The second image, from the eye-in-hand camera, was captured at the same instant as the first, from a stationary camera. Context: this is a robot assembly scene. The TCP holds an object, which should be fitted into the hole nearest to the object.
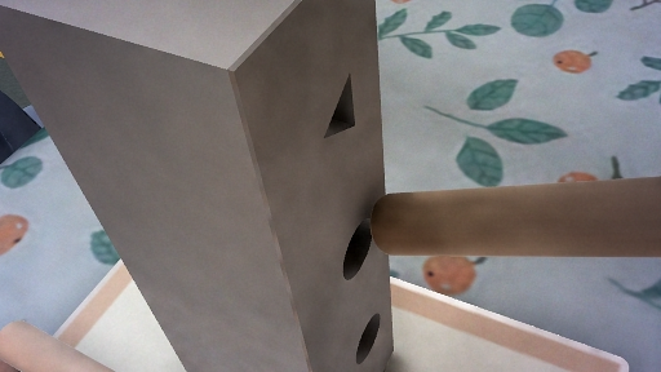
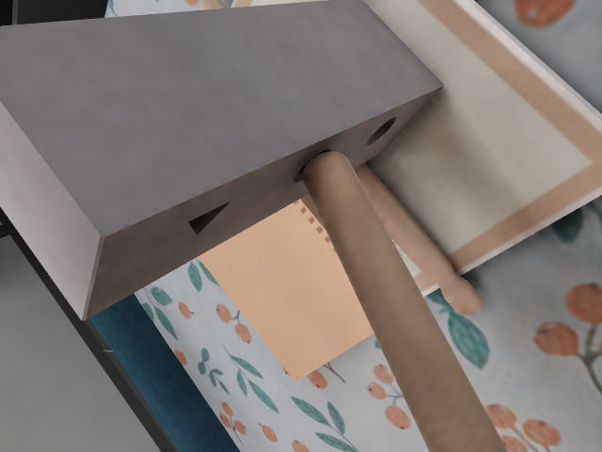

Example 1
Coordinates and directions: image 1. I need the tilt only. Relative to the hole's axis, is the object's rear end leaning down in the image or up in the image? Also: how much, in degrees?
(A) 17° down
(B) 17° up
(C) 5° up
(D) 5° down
B

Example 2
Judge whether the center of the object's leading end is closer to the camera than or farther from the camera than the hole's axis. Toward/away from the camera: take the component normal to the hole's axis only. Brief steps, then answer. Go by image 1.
Image 1: leading end at [379, 224], hole at [358, 249]
Image 2: leading end at [321, 161], hole at [312, 166]
Let g be the gap along the axis, d the offset away from image 1's camera, and s the offset downward in image 1
s ≈ -8.1 mm
In image 1 it looks 2.9 mm out along the axis: 0.95 g + 0.32 d + 0.01 s = 2.9
In image 2 it looks 3.3 mm across the axis (right is positive): 0.96 d - 0.27 s = 3.3
Solving: g = 2.7 mm, d = 1.2 mm
Answer: farther

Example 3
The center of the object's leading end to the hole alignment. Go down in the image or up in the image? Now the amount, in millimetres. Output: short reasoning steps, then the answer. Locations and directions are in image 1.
Leading end at [379, 224], hole at [358, 249]
Gap along the axis ≈ 2.7 mm
Pushed straight in, it lands at [369, 221]
Its miss has a component of 30.0 px up in the image
Scale that way ≈ 3.71 px/mm
Offset = 30.0 / 3.71 = 8.1 mm
Answer: down, 8.1 mm

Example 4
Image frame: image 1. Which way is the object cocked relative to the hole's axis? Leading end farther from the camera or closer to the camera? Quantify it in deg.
farther, 18°
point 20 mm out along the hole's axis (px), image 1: [427, 275]
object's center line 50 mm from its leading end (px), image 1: [566, 219]
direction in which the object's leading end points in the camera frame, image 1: [-0.79, 0.06, 0.61]
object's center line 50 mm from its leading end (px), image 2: [387, 292]
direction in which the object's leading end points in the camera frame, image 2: [-0.35, -0.81, 0.47]
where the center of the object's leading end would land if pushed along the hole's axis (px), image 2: [316, 155]
